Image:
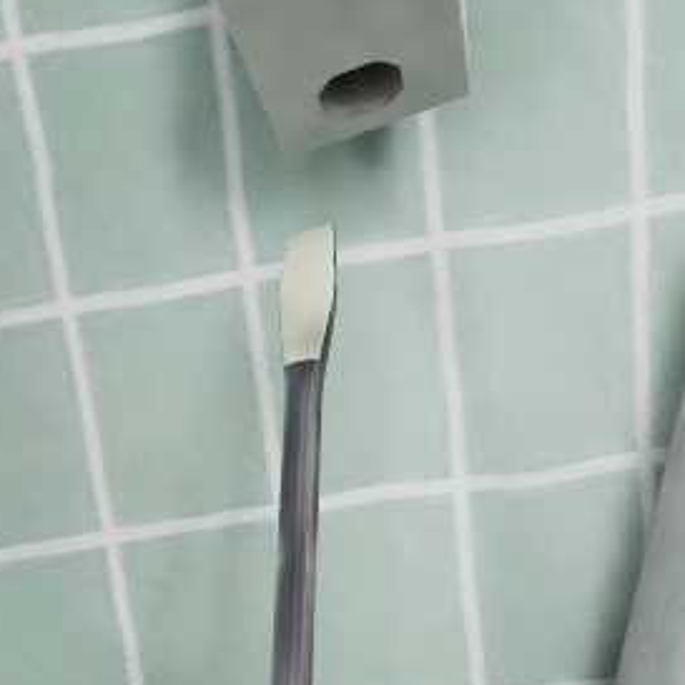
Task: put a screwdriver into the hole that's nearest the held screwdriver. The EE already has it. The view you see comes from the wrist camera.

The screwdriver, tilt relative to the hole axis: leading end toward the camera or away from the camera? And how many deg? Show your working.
Leading end at (310, 232)
50 mm back along its center line: (298, 516)
If it were straight, that would be at (318, 533)
The difference has a component of 15.2 px toward the camera
At about 2.41 px/mm, that's 15.2 / 2.41 = 6.3 mm
Its back end leans asin(6.3 / 50) = 7° that way, so its leading end points away from the camera
Final answer: away, 7°

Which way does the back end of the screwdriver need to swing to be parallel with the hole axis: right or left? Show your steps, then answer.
Leading end at (310, 232)
50 mm back along its center line: (298, 516)
If it were straight, that would be at (318, 533)
The difference has a component of 17.6 px left
At about 6.89 px/mm, that's 17.6 / 6.89 = 2.6 mm
Its back end leans asin(2.6 / 50) = 3° that way, so its leading end points right
Final answer: right

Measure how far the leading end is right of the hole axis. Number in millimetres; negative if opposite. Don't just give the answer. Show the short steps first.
Leading end at (310, 232), hole at (360, 92)
Gap along the axis ≈ 20.7 mm
Pushed straight in, it lands at (307, 118)
Its miss has a component of 54.0 px left
Scale that way ≈ 6.3 px/mm
Offset = 54.0 / 6.3 = 8.6 mm
Final answer: -8.6

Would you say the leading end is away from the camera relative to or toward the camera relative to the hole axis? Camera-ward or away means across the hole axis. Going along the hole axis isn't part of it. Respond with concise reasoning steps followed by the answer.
Leading end at (310, 232), hole at (360, 92)
Gap along the axis ≈ 20.7 mm
Pushed straight in, it lands at (307, 118)
Its miss has a component of 19.0 px away from the camera
Scale that way ≈ 5.7 px/mm
Offset = 19.0 / 5.7 = 3.3 mm
Final answer: away
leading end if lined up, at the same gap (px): (364, 209)
